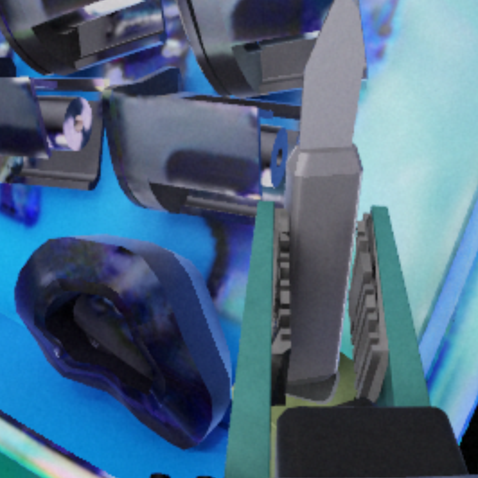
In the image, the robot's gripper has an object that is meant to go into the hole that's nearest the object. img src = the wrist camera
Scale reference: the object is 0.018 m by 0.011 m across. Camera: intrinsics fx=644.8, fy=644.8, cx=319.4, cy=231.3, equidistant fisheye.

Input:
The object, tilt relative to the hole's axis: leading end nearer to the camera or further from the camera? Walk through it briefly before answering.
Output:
Leading end at (305, 373)
50 mm back along its center line: (318, 237)
If it were straight, that would be at (317, 242)
The difference has a component of 5.2 px further from the camera
At about 2.3 px/mm, that's 5.2 / 2.3 = 2.3 mm
Its rear end leans asin(2.3 / 50) = 3° that way, so its leading end points nearer to the camera
Answer: nearer
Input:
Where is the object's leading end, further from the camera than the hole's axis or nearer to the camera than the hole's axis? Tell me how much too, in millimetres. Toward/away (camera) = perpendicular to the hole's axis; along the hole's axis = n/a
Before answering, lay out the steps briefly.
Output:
Leading end at (305, 373), hole at (299, 378)
Gap along the axis ≈ 3.1 mm
Pushed straight in, it lands at (304, 380)
Its miss has a component of 1.8 px nearer to the camera
Scale that way ≈ 2.41 px/mm
Offset = 1.8 / 2.41 = 0.7 mm
Answer: nearer, 0.7 mm
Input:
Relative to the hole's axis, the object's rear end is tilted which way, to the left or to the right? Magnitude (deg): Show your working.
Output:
Leading end at (305, 373)
50 mm back along its center line: (318, 237)
If it were straight, that would be at (317, 242)
The difference has a component of 0.1 px to the right
At about 3.9 px/mm, that's 0.1 / 3.9 = 0.0 mm
Its rear end leans asin(0.0 / 50) = 0° that way
Answer: 0°
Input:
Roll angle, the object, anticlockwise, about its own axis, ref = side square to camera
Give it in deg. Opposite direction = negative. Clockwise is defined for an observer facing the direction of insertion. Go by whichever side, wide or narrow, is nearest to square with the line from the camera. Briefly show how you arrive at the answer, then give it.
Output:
Across its leading end, its midline runs from (280, 377) to (329, 370)
Square to the camera, that would run from (280, 371) to (330, 376)
So it's rolled about 20° anticlockwise
Answer: +20
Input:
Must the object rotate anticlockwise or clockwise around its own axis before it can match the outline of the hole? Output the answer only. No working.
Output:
clockwise
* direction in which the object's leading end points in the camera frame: [-0.08, 0.84, 0.54]
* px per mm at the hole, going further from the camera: 2.4
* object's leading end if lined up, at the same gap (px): (300, 371)
